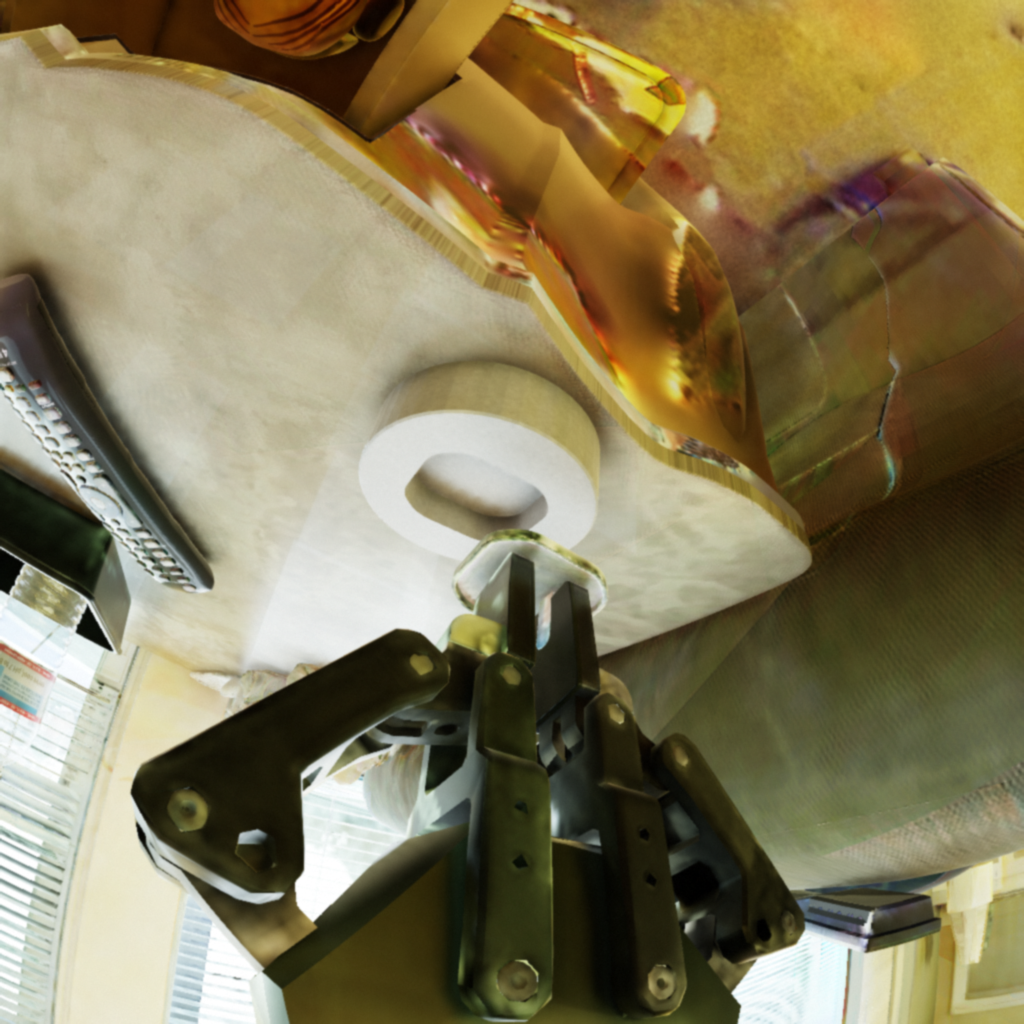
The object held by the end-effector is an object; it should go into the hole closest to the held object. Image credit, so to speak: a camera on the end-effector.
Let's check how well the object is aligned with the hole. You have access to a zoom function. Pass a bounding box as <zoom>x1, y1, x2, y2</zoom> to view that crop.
<zoom>320, 250, 790, 720</zoom>
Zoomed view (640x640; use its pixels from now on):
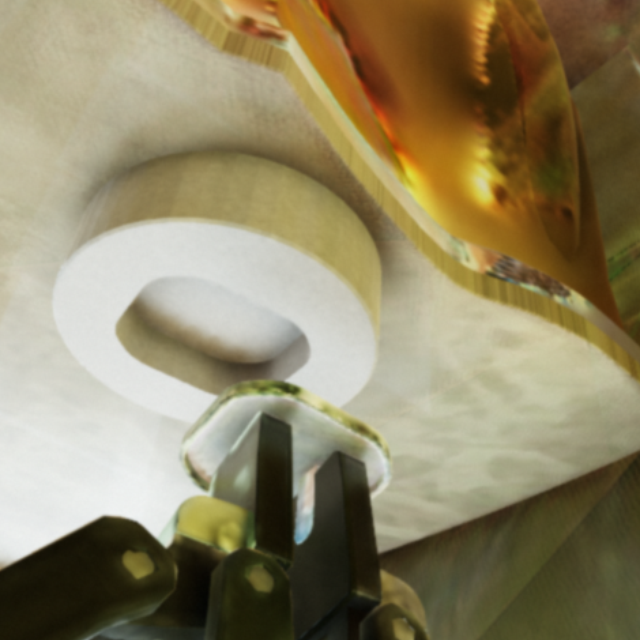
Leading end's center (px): [286, 456]
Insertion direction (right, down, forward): [0.13, -0.79, 0.59]
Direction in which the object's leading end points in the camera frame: [0.10, -0.63, 0.77]
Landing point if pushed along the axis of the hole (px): [300, 347]
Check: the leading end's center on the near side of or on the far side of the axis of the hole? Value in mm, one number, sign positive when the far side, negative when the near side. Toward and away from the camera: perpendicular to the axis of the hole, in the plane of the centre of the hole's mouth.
-4.4
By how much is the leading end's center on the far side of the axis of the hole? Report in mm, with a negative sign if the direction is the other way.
-4.4
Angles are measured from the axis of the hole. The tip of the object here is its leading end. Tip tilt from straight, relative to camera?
14° away from the camera.
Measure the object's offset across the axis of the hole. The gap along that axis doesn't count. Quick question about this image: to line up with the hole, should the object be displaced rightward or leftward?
It should be displaced leftward.
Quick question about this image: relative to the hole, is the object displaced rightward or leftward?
It's displaced rightward.
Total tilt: 14°
